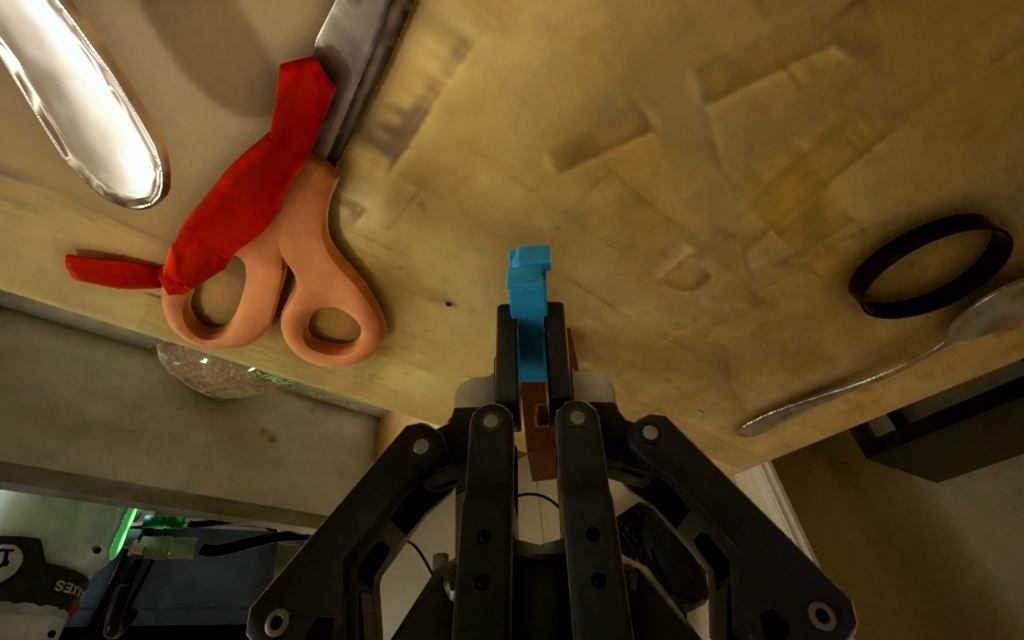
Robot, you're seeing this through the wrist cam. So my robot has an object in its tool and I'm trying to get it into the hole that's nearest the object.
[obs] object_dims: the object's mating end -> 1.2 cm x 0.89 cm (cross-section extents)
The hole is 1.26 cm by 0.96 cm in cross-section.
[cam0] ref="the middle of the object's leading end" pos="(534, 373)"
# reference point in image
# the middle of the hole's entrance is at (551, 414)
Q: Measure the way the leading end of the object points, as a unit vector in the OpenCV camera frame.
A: [0.08, 0.67, 0.74]
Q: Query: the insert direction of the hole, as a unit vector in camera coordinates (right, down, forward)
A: [0.11, 0.65, 0.75]
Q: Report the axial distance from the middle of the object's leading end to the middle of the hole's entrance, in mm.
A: 28 mm
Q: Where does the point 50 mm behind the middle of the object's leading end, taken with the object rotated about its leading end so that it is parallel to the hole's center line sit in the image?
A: (522, 280)
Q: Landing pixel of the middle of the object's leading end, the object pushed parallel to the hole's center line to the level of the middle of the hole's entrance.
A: (538, 409)
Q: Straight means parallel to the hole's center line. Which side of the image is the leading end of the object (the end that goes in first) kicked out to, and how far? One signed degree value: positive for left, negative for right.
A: 2°
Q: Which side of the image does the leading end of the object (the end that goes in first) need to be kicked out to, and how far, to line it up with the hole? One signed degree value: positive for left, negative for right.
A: -2°
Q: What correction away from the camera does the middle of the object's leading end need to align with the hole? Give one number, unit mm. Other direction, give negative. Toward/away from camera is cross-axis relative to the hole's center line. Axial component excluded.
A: -3
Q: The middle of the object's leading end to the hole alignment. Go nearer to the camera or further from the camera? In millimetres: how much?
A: Nearer, 3 mm
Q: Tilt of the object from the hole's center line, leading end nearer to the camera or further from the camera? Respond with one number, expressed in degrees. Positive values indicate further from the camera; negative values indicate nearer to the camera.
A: -1
